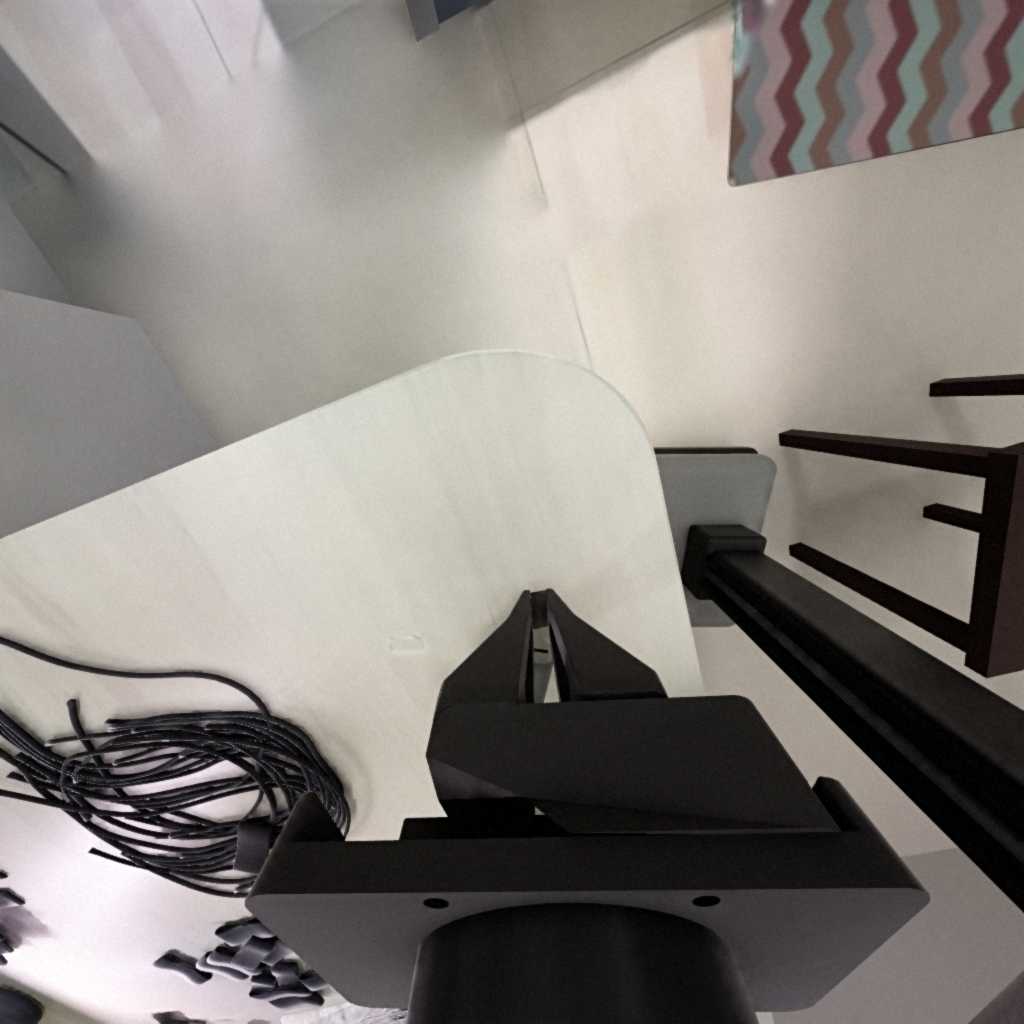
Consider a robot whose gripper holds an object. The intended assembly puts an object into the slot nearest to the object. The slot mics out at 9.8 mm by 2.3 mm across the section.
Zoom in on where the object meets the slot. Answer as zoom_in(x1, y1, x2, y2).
zoom_in(480, 560, 590, 670)
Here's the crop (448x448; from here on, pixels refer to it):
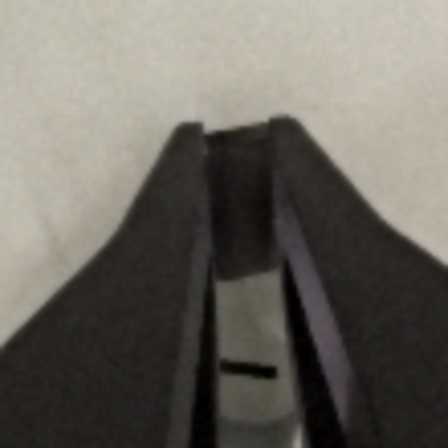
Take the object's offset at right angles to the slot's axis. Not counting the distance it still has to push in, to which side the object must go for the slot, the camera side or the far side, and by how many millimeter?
To the far side, 2.8 mm.
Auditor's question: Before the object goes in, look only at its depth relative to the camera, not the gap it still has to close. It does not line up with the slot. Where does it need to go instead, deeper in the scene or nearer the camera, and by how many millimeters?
Deeper in the scene, 2.8 mm
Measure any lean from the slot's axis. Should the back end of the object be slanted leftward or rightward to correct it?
It should be slanted rightward.
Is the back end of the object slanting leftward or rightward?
It slants leftward.
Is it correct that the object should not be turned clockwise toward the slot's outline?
No
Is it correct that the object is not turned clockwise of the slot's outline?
Yes
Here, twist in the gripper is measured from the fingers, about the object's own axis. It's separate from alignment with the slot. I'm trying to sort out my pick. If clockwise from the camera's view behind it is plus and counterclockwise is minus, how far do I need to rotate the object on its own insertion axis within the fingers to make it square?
9°
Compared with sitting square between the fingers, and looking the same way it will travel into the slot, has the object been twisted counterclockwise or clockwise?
counterclockwise
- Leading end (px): (247, 273)
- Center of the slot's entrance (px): (239, 368)
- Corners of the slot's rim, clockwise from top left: (200, 356), (277, 366), (278, 380), (200, 370)
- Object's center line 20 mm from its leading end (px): (234, 132)
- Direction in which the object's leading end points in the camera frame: [0.11, 0.93, 0.35]
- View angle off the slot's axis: 49°
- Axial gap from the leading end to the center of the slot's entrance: 16.0 mm
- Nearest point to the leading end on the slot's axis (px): (263, 263)
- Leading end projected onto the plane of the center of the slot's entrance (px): (223, 380)
